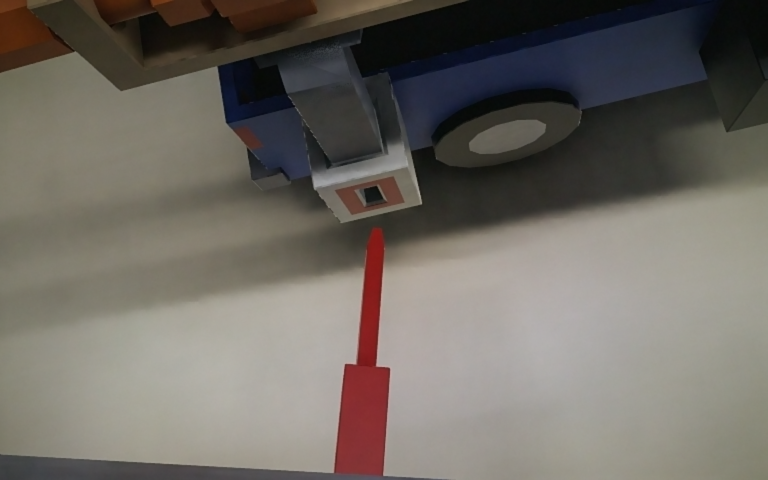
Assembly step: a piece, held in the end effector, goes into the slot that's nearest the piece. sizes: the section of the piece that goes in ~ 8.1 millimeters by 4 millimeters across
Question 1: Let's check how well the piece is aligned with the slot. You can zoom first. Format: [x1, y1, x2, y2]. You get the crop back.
[260, 140, 470, 350]
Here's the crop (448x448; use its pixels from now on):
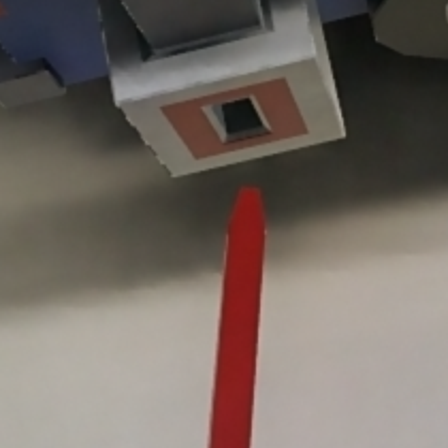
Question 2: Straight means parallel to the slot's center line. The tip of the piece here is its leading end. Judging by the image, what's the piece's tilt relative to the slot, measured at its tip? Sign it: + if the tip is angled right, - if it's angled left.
14°
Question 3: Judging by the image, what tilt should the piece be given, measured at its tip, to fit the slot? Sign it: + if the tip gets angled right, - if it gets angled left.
-14°
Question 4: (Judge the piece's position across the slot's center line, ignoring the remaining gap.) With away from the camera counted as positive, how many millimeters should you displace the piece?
3.7 mm
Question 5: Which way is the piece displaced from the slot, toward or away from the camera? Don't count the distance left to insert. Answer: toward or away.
toward
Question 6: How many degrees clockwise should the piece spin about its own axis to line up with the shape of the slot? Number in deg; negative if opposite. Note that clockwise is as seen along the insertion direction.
-14
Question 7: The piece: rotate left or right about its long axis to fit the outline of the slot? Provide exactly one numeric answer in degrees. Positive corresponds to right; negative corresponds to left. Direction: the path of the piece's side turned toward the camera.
-14
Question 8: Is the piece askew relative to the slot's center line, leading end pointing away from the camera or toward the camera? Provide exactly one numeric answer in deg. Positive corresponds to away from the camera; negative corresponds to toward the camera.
14
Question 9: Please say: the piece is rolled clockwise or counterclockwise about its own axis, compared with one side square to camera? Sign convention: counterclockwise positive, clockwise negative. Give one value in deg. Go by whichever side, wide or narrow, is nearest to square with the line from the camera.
-2
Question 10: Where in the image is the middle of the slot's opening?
(237, 119)
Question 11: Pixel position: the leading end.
(248, 199)
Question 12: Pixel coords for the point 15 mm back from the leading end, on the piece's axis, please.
(237, 324)
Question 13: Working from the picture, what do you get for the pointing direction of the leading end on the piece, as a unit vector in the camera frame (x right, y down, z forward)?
[0.07, -0.88, 0.48]
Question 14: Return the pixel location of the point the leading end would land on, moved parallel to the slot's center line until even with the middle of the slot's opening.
(230, 110)
